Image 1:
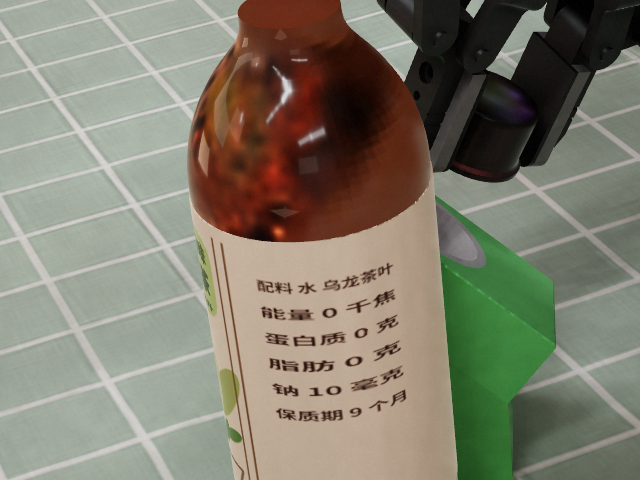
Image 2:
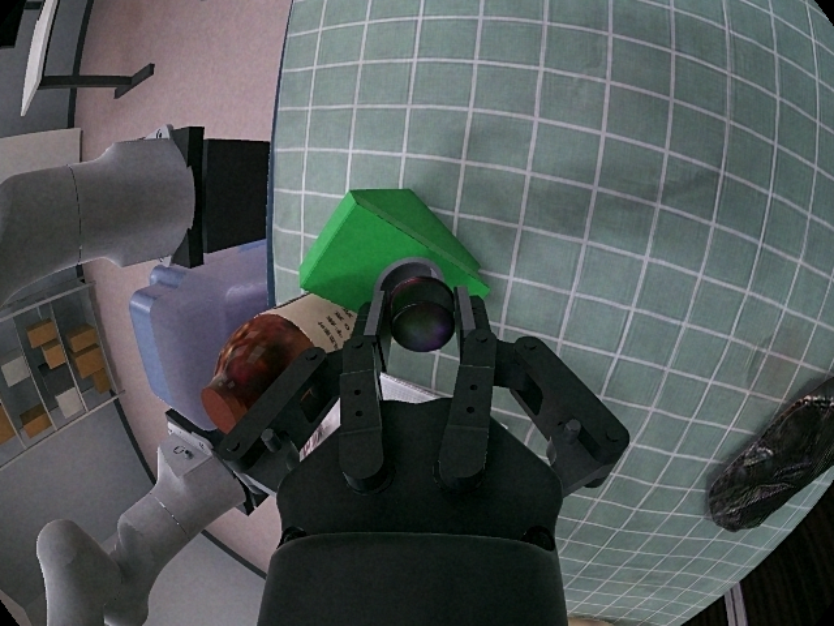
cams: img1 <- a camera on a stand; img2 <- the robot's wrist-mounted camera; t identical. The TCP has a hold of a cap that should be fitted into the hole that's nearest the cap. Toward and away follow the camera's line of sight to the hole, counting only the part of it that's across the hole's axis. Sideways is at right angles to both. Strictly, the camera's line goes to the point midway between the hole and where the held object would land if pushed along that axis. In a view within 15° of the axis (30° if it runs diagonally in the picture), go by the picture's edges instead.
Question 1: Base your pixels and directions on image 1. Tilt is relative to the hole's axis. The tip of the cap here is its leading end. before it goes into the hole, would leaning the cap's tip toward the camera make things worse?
no
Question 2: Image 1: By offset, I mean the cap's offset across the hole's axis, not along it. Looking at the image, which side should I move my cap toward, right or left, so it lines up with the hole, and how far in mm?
Right, 5.2 mm
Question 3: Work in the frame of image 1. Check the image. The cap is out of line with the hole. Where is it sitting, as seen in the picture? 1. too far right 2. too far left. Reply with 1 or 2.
2
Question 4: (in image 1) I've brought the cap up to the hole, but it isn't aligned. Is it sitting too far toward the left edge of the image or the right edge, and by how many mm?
The left edge, 5.2 mm
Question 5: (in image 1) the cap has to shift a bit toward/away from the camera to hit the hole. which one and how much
toward, 3.7 mm
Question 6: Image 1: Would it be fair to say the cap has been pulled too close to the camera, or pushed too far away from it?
pushed
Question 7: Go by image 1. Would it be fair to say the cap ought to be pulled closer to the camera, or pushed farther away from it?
pulled
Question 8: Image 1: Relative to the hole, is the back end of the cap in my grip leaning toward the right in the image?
No
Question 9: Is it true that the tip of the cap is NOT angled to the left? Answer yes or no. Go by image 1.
yes
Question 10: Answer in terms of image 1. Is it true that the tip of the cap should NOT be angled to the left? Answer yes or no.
no
